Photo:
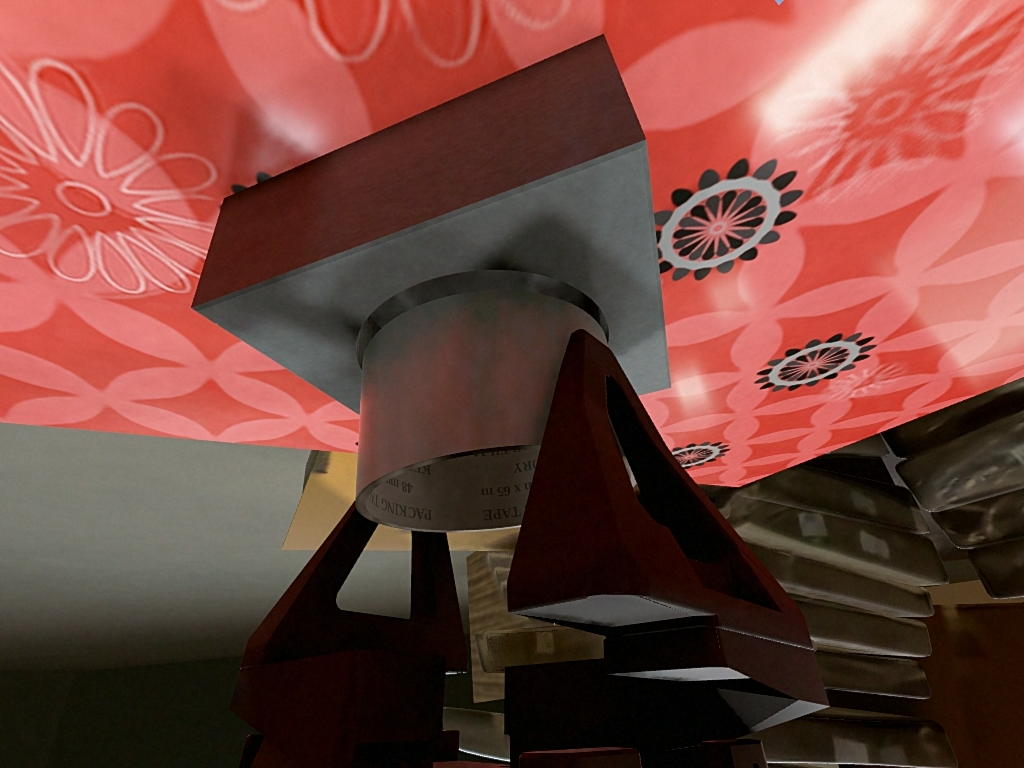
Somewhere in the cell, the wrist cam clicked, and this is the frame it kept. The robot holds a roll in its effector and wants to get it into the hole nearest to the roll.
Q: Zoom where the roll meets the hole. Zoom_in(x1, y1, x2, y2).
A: zoom_in(220, 120, 740, 640)
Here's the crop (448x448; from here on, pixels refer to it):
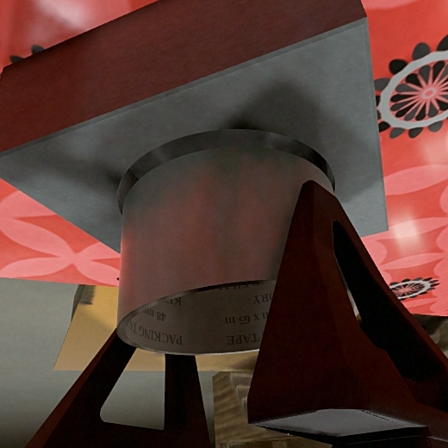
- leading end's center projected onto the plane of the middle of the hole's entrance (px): [230, 209]
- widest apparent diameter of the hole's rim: 217 px
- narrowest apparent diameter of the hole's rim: 122 px
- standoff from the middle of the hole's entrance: 3 mm
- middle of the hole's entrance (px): [228, 204]
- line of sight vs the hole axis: 57°
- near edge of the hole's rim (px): [221, 129]
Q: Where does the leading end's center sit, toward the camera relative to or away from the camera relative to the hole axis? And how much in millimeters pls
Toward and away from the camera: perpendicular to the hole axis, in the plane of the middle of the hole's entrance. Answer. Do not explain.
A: away, 4 mm
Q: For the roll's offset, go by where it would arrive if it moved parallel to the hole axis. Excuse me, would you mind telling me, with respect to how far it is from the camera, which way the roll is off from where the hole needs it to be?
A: Too far from the camera
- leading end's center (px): [230, 215]
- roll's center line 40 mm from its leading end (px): [240, 312]
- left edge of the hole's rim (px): [121, 214]
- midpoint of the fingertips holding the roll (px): [231, 242]
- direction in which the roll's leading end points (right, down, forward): [-0.11, -0.87, 0.49]
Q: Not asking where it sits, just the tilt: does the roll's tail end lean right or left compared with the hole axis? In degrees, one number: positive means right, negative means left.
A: 1
